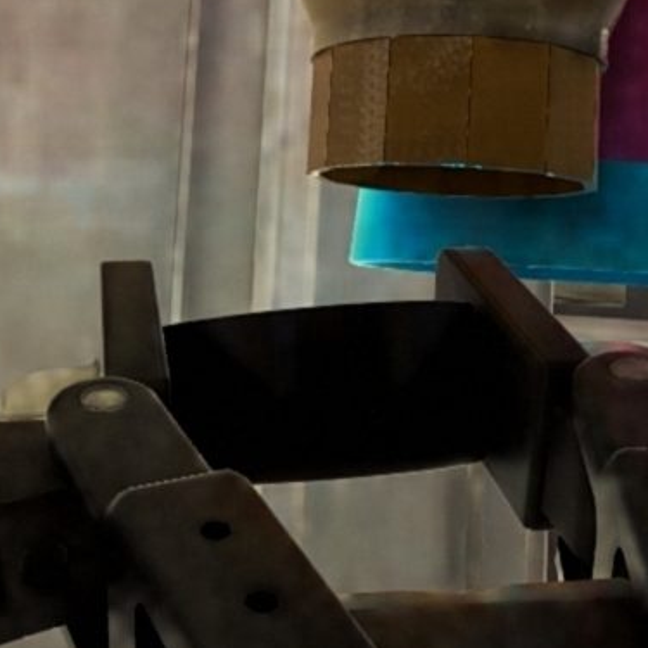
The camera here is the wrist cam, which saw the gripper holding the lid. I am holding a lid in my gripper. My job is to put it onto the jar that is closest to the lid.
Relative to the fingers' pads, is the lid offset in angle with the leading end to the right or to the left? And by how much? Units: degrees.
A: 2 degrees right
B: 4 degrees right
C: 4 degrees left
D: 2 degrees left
D

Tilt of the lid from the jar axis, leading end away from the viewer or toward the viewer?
Away

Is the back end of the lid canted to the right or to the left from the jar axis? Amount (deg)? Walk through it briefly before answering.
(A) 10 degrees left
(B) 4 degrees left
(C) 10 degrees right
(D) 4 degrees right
Leading end at [306, 320]
10 mm back along its center line: [314, 396]
If it were straight, that would be at [302, 396]
The difference has a component of 12.8 px to the right
At about 7.6 px/mm, that's 12.8 / 7.6 = 1.7 mm
Its back end leans asin(1.7 / 10) = 10° that way, so its leading end points to the left
Answer: C

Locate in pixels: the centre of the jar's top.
[450, 183]

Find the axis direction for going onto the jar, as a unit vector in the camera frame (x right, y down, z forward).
[0.08, -0.99, 0.12]

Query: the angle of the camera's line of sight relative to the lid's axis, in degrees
86 degrees

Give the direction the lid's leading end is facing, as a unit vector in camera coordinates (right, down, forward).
[-0.08, -0.97, 0.22]

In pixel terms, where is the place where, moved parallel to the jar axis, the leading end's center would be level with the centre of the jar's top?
[316, 175]
